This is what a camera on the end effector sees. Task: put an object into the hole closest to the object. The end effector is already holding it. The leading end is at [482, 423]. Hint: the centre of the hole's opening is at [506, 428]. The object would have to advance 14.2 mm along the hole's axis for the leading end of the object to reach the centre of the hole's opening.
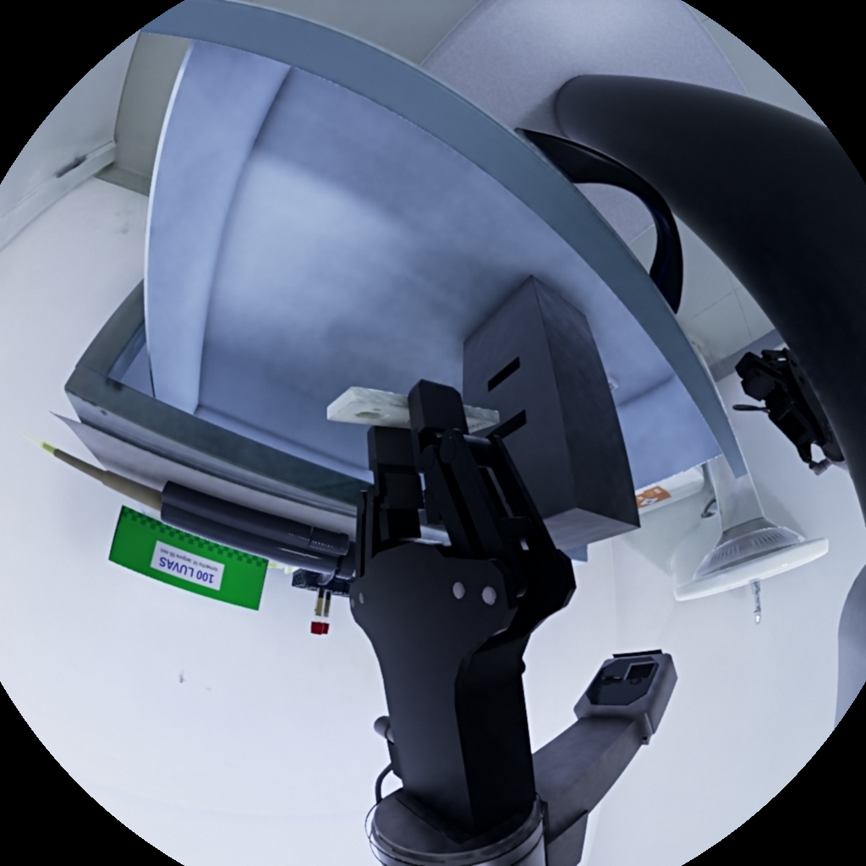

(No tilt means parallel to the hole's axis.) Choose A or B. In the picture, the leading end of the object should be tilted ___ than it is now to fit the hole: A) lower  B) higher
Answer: A

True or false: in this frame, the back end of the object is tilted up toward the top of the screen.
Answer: False

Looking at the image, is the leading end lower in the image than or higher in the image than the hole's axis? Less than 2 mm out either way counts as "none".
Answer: lower

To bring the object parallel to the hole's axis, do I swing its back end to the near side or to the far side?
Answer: far side

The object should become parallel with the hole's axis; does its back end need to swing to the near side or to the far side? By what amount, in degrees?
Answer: far side, 15°

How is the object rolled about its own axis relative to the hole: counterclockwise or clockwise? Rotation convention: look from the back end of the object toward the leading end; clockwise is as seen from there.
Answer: clockwise

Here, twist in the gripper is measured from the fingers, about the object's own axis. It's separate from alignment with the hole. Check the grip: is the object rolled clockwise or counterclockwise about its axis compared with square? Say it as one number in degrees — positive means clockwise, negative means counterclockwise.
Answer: +11
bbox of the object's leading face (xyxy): [464, 411, 501, 435]
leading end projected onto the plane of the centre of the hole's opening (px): [505, 433]
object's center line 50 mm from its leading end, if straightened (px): [380, 381]
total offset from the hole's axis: 2.7 mm
